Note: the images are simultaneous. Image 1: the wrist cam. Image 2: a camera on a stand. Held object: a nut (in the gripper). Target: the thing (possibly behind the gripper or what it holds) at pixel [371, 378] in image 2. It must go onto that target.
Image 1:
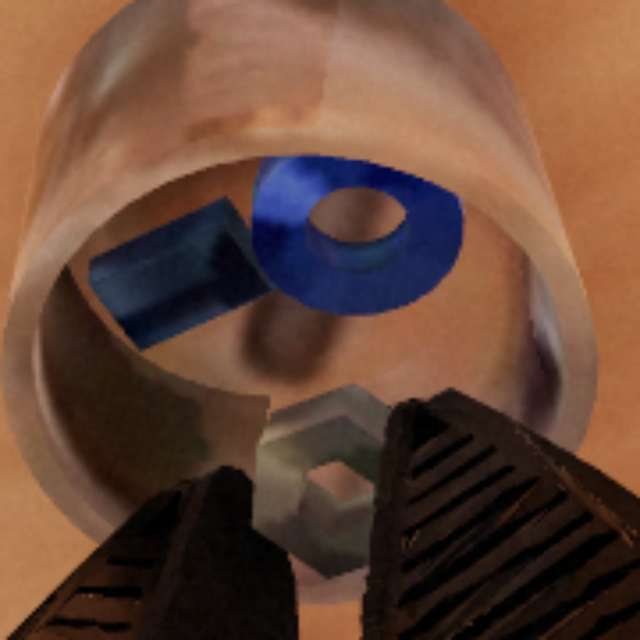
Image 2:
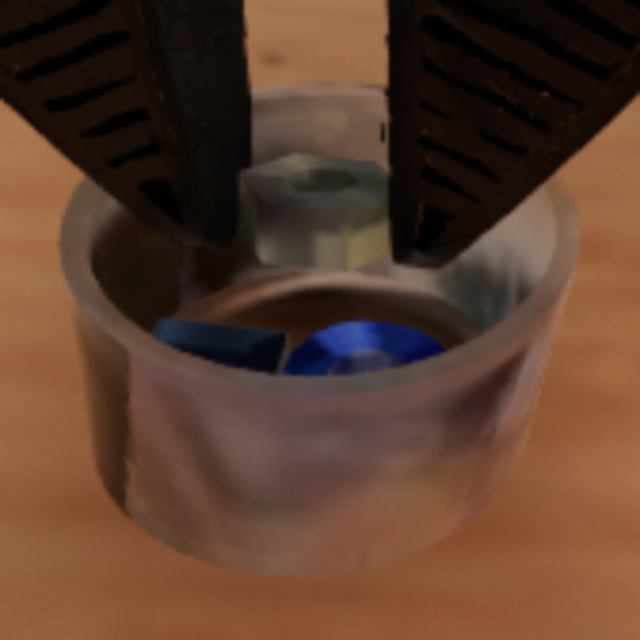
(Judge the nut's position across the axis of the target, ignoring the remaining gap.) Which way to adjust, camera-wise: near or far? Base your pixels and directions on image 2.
Far.
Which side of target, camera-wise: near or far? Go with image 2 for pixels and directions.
Near.
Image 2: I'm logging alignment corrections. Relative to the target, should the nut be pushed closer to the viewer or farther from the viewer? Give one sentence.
It should be pushed farther from the viewer.
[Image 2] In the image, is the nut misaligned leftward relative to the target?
Yes
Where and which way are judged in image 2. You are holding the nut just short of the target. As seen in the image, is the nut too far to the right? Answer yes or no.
No
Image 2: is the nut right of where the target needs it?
no
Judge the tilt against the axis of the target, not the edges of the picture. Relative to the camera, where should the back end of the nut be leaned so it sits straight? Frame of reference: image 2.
Toward the camera
